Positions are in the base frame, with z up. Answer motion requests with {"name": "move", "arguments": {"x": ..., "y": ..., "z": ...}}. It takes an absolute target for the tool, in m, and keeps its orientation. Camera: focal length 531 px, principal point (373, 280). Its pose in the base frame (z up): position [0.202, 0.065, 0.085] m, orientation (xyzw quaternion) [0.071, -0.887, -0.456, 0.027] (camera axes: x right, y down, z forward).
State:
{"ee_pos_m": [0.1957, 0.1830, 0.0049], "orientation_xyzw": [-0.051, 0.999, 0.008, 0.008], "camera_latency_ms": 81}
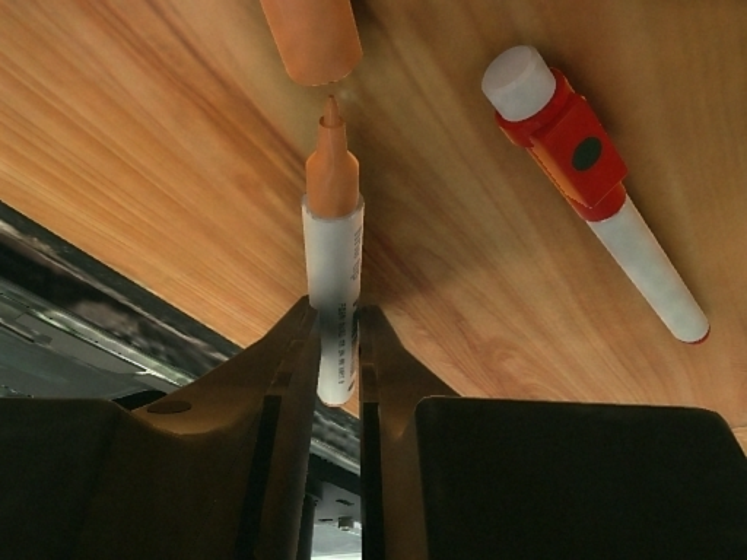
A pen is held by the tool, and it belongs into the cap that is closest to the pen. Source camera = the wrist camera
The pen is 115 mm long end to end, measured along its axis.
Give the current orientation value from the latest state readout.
[-0.051, 0.999, 0.008, 0.008]
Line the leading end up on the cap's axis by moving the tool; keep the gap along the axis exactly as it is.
{"name": "move", "arguments": {"x": 0.1956, "y": 0.1830, "z": 0.0028}}
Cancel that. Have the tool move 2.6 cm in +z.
{"name": "move", "arguments": {"x": 0.1957, "y": 0.1830, "z": 0.0309}}
